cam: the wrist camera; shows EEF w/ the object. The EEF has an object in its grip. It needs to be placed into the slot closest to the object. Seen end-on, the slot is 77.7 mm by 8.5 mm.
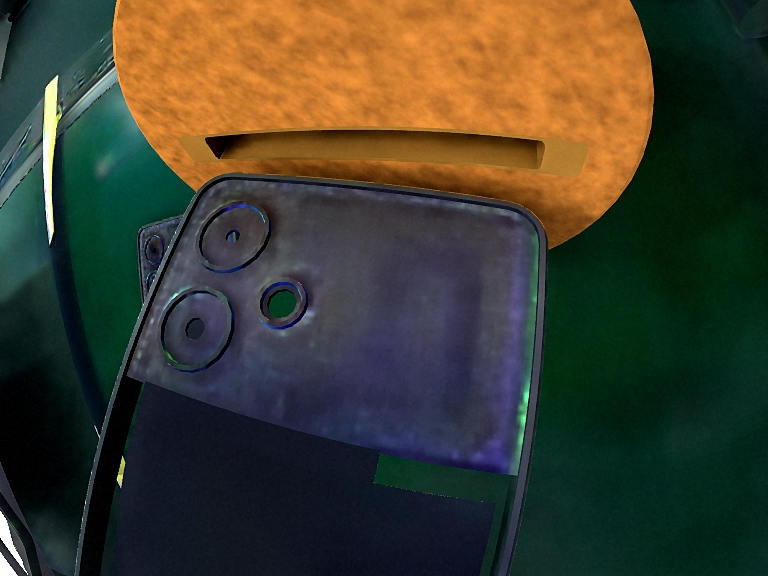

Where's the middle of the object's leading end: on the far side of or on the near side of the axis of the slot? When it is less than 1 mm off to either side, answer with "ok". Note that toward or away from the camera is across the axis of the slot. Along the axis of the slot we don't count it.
Far side

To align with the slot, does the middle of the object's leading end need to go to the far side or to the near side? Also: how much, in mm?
4 mm to the near side

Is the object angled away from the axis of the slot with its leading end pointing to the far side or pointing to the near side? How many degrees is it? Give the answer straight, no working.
0.3 degrees to the near side

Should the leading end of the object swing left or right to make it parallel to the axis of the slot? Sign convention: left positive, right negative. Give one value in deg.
0.6

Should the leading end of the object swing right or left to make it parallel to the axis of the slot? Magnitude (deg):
0.6 degrees left

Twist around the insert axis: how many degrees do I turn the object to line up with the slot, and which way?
4.3°, counterclockwise

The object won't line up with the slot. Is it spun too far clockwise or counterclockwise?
It's spun 4.3° too far clockwise.

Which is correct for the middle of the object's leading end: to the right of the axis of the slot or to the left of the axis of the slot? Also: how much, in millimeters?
4 mm right
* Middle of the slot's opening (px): (355, 144)
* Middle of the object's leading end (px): (362, 189)
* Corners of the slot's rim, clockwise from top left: (202, 137), (546, 141), (540, 170), (218, 159)
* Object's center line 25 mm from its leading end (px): (330, 297)
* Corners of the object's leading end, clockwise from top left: (218, 168), (530, 201), (522, 221), (230, 187)
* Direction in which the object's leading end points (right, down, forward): [0.21, -0.90, 0.38]
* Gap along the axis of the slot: 8 mm
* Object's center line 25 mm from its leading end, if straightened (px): (332, 297)
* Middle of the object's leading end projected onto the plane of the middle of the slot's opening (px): (370, 161)
